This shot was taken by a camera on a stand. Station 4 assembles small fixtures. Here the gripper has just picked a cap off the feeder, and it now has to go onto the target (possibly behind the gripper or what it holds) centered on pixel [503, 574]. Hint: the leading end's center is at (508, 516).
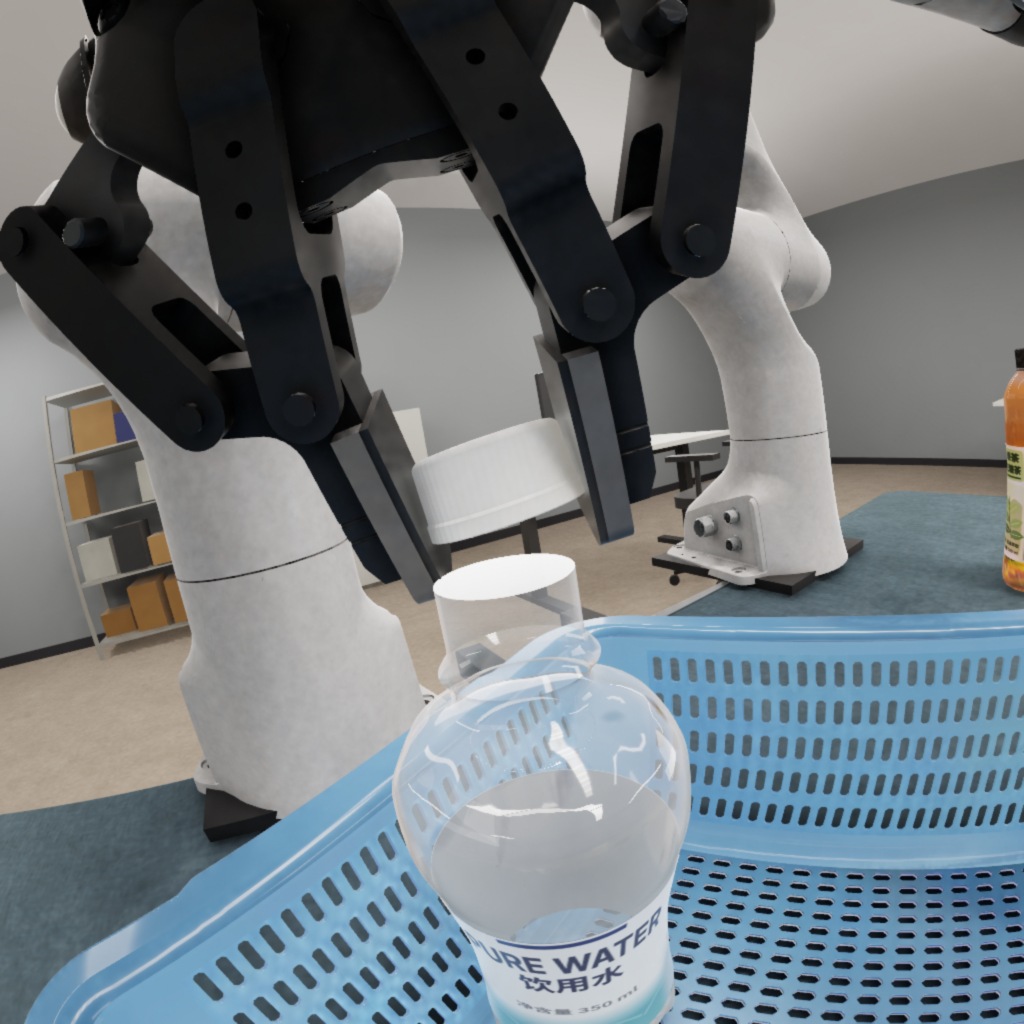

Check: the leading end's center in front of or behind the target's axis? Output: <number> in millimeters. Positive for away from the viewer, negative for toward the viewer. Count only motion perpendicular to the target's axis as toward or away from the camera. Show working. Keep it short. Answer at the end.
Leading end at (508, 516), target at (503, 574)
Gap along the axis ≈ 8.2 mm
Pushed straight on, it lands at (515, 557)
Its miss has a component of 14.6 px away from the viewer
Scale that way ≈ 1.42 px/mm
Offset = 14.6 / 1.42 = 10.3 mm
Final answer: +10.3

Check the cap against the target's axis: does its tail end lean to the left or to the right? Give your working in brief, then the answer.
Leading end at (508, 516)
10 mm back along its center line: (491, 466)
If it were straight, that would be at (499, 464)
The difference has a component of 8.6 px to the left
At about 5.35 px/mm, that's 8.6 / 5.35 = 1.6 mm
Its tail end leans asin(1.6 / 10) = 9° that way, so its leading end points to the right
Final answer: left

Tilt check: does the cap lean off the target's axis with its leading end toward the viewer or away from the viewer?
toward
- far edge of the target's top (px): (501, 557)
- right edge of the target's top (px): (575, 561)
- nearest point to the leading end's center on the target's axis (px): (495, 528)
